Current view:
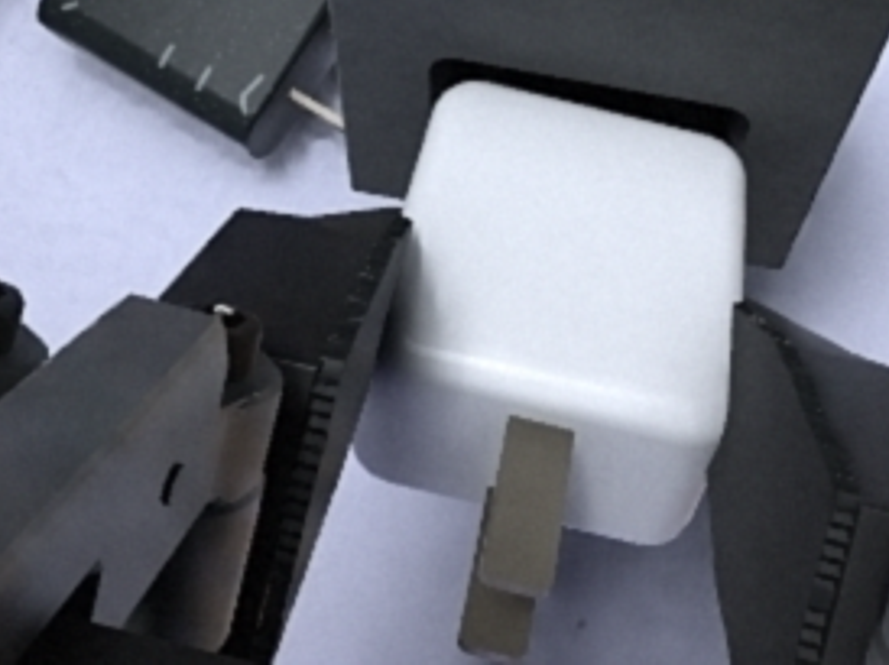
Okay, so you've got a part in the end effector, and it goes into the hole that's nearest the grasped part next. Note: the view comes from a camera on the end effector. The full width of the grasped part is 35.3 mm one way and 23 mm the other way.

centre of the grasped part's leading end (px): [580, 164]
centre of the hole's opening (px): [582, 137]
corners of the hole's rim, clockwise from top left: [428, 53], [755, 112], [720, 212], [431, 159]
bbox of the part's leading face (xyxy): [435, 66, 736, 254]
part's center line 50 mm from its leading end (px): [506, 594]
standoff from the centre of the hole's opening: 3.5 mm
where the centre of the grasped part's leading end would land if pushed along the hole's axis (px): [584, 138]

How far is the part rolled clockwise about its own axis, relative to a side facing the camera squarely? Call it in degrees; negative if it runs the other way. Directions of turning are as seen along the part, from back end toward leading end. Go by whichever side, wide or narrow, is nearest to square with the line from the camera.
+5

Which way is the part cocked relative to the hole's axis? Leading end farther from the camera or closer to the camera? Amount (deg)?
farther, 15°

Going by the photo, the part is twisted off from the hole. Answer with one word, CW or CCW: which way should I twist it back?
CCW
